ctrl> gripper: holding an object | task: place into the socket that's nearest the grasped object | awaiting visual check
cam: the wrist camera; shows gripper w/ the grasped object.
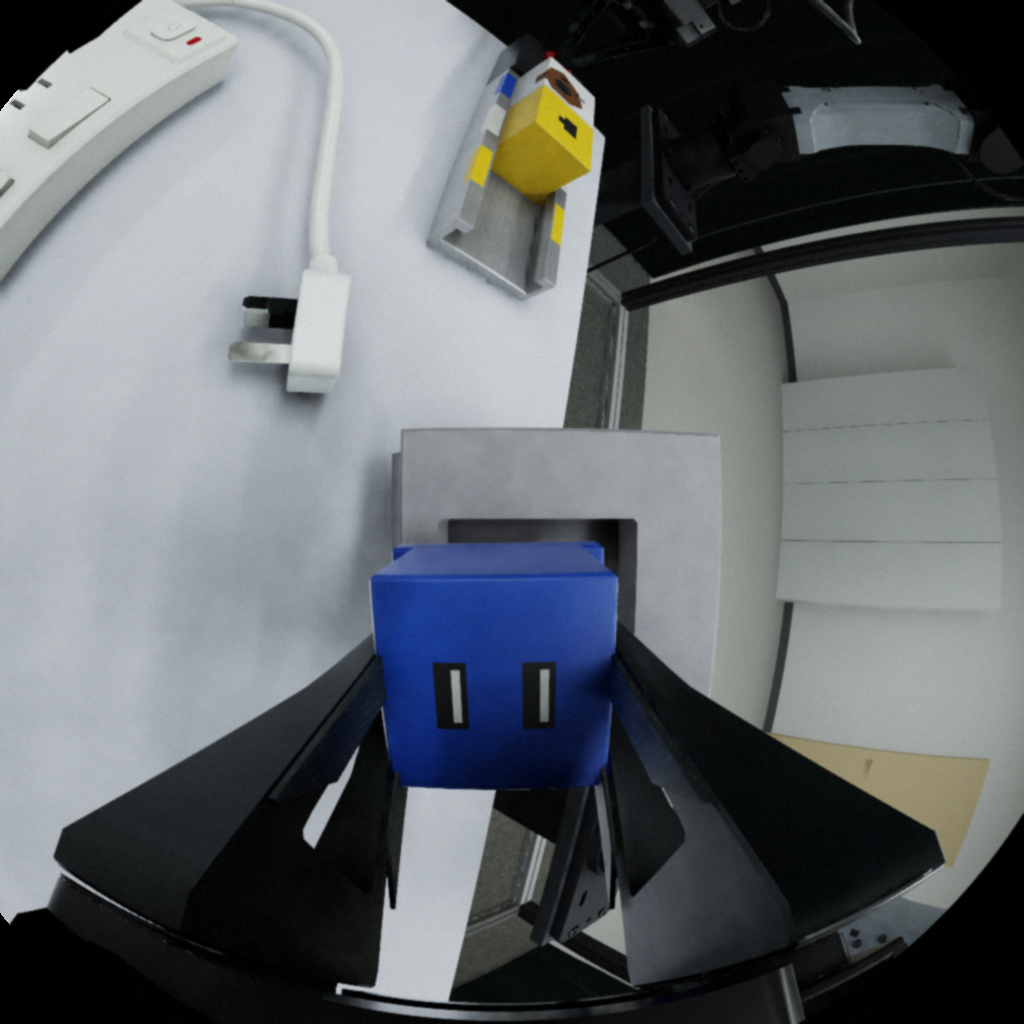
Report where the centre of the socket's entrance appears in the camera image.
(538, 604)
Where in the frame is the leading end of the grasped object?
(499, 624)
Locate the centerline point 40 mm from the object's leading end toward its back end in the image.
(495, 688)
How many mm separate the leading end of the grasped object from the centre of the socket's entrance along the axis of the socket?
Hard to tell when looking along the axis: roughly 0 to 10 mm. A side view would settle it.
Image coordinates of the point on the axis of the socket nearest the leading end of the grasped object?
(539, 606)
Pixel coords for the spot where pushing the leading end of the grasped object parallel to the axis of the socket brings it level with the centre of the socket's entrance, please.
(499, 622)
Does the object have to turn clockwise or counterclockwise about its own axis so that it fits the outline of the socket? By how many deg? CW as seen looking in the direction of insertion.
Clockwise, 1°
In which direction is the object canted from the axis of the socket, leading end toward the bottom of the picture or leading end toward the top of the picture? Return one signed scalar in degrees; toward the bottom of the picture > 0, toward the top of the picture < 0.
-3
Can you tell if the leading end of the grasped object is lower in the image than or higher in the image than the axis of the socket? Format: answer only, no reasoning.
Lower
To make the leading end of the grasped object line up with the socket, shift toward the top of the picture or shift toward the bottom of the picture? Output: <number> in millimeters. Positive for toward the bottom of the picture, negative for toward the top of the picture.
-5
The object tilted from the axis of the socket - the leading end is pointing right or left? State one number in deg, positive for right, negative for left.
0
